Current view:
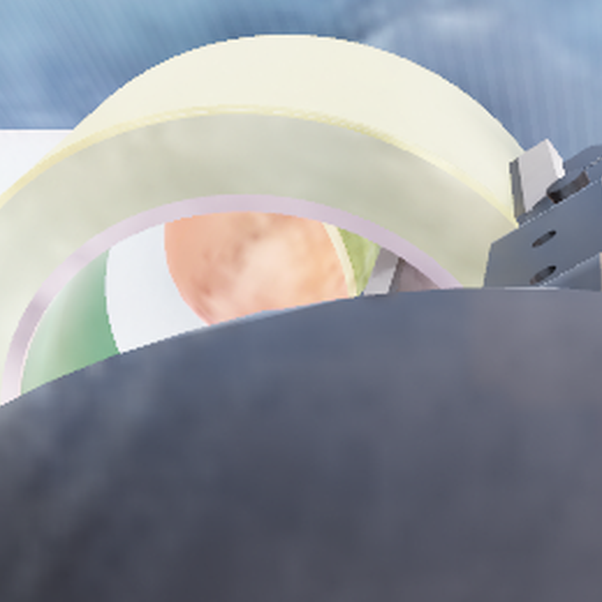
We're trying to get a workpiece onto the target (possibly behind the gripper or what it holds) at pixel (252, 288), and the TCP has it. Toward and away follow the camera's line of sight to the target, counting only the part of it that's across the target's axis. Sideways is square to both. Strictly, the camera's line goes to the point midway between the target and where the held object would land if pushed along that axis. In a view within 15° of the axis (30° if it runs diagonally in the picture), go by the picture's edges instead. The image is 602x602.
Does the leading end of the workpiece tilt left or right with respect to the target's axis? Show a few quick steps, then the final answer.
Leading end at x=297, y=308
10 mm back along its center line: x=291, y=331
If it were straight, that would be at x=287, y=333
The difference has a component of 2.6 px right
At about 5.48 px/mm, that's 2.6 / 5.48 = 0.5 mm
Its rear end leans asin(0.5 / 10) = 3° that way, so its leading end points left
Answer: Left

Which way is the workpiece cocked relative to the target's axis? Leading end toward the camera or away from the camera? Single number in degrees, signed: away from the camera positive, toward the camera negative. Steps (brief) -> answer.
If it were straight, the workpiece would be seen about 30° from end-on
It's seen about 26° from end-on
Its rear end leans 30 - 26 = 4° toward the camera, so its leading end points away from the camera
Answer: 4

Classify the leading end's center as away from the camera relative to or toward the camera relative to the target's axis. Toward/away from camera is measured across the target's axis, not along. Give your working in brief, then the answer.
Leading end at x=297, y=308, target at x=252, y=288
Gap along the axis ≈ 7.4 mm
Pushed straight on, it lands at x=304, y=290
Its miss has a component of 19.1 px toward the camera
Scale that way ≈ 4.39 px/mm
Offset = 19.1 / 4.39 = 4.4 mm
Answer: Toward

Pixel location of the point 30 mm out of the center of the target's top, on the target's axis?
x=213, y=366

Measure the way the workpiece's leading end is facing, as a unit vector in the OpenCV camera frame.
[0.06, -0.41, 0.91]
